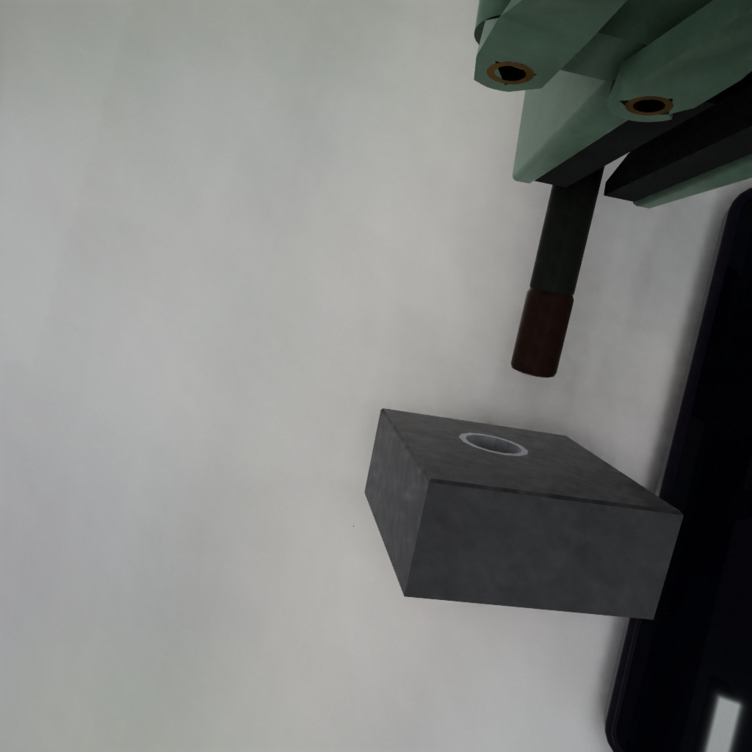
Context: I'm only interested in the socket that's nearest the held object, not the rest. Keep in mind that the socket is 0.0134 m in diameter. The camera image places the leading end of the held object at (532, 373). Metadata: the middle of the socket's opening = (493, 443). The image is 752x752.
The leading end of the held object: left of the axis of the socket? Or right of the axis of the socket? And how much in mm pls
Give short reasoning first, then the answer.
Leading end at (532, 373), socket at (493, 443)
Gap along the axis ≈ 17.3 mm
Pushed straight in, it lands at (516, 441)
Its miss has a component of 21.6 px right
Scale that way ≈ 4.24 px/mm
Offset = 21.6 / 4.24 = 5.1 mm
Final answer: 5.1 mm right
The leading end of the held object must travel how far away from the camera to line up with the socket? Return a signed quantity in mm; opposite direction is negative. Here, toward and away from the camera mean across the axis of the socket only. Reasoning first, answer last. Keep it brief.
Leading end at (532, 373), socket at (493, 443)
Gap along the axis ≈ 17.3 mm
Pushed straight in, it lands at (516, 441)
Its miss has a component of 8.0 px farther from the camera
Scale that way ≈ 0.94 px/mm
Offset = 8.0 / 0.94 = 8.5 mm
Final answer: -8.5
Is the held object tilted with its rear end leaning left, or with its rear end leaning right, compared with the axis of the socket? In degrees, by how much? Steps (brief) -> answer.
Leading end at (532, 373)
30 mm back along its center line: (561, 249)
If it were straight, that would be at (561, 249)
The difference has a component of 0.6 px left
At about 4.39 px/mm, that's 0.6 / 4.39 = 0.1 mm
Its rear end leans asin(0.1 / 30) = 0° that way
Final answer: 0°
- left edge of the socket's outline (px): (465, 437)
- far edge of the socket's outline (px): (495, 437)
